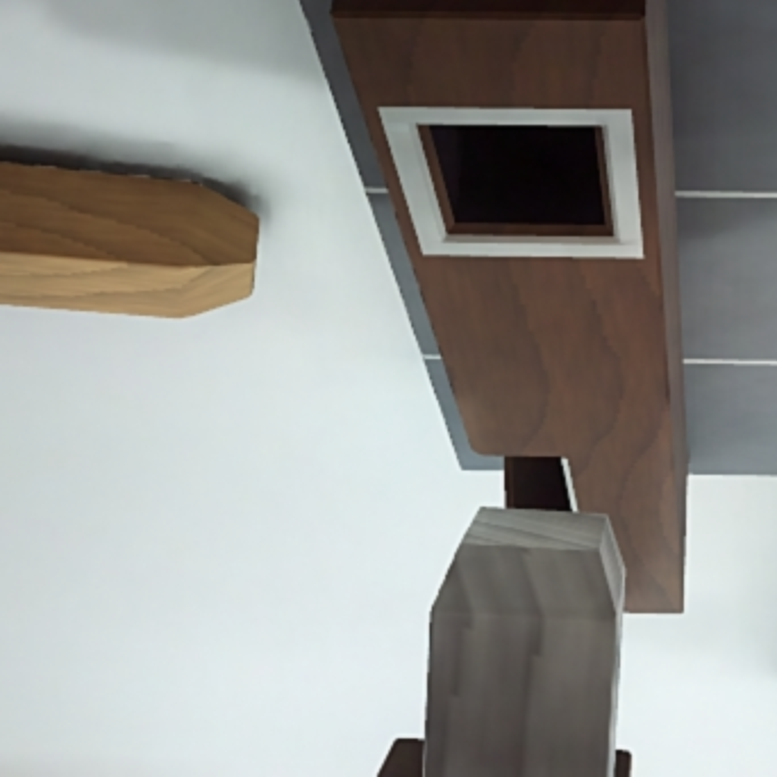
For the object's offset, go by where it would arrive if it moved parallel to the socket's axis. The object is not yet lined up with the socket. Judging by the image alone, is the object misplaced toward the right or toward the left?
Toward the right
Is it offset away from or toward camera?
Toward
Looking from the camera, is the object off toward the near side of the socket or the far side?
Near side
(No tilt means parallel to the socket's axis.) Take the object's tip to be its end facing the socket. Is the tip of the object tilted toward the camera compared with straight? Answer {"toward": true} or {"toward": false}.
{"toward": true}
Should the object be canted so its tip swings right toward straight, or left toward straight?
Right
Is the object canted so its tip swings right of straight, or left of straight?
Left
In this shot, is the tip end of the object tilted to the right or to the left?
It's tilted to the left.
